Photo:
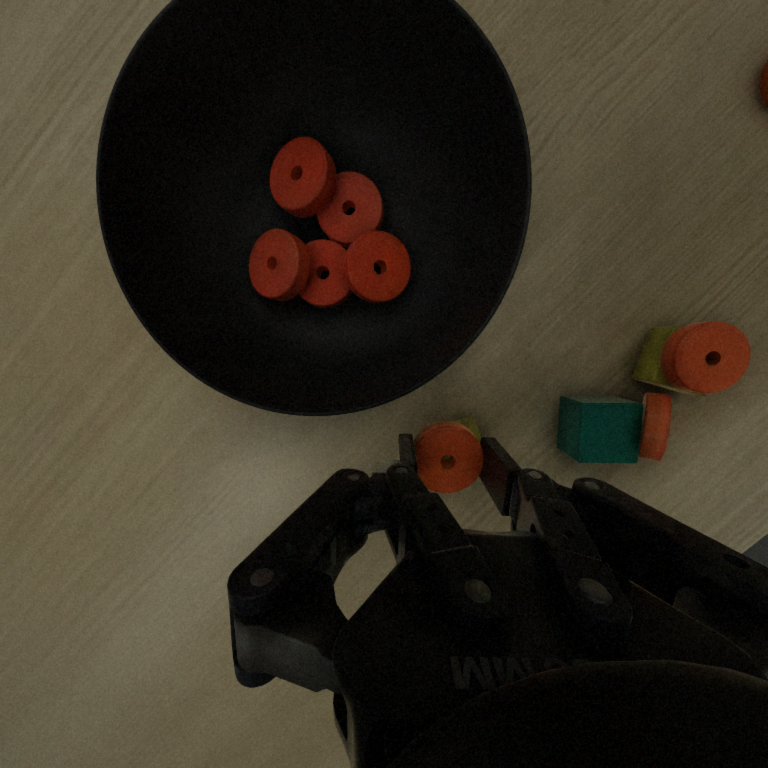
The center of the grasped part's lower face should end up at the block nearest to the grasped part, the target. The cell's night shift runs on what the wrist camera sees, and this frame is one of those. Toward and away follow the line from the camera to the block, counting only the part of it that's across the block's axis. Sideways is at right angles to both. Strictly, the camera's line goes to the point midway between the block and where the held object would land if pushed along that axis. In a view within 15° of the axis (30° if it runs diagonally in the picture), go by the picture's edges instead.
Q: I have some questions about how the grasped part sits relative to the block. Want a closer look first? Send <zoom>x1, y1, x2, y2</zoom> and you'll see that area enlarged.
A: <zoom>330, 340, 520, 530</zoom>
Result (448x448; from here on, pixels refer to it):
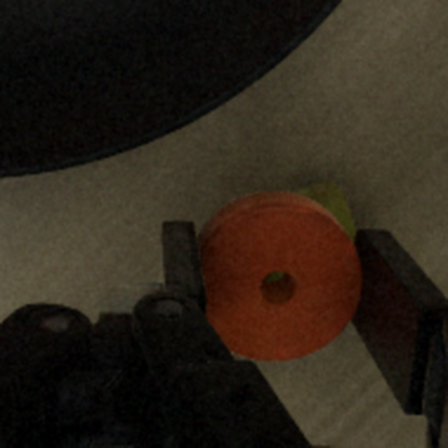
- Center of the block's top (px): (300, 261)
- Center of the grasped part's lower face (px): (269, 265)
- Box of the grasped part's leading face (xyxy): [188, 188, 350, 338]
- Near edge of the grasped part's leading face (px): (235, 197)
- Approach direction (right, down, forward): [0.05, -0.12, 0.99]
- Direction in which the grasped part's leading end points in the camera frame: [0.00, -0.23, 0.97]
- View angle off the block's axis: 21.4°
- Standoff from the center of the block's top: 19.5 mm
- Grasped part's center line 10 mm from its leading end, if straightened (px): (275, 281)
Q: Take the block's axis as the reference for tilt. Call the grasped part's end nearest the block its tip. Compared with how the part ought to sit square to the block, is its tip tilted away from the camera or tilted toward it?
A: Toward it
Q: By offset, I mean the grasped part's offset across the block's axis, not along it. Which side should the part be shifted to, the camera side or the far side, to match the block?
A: The far side, 9.8 mm.
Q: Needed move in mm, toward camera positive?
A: -9.8 mm
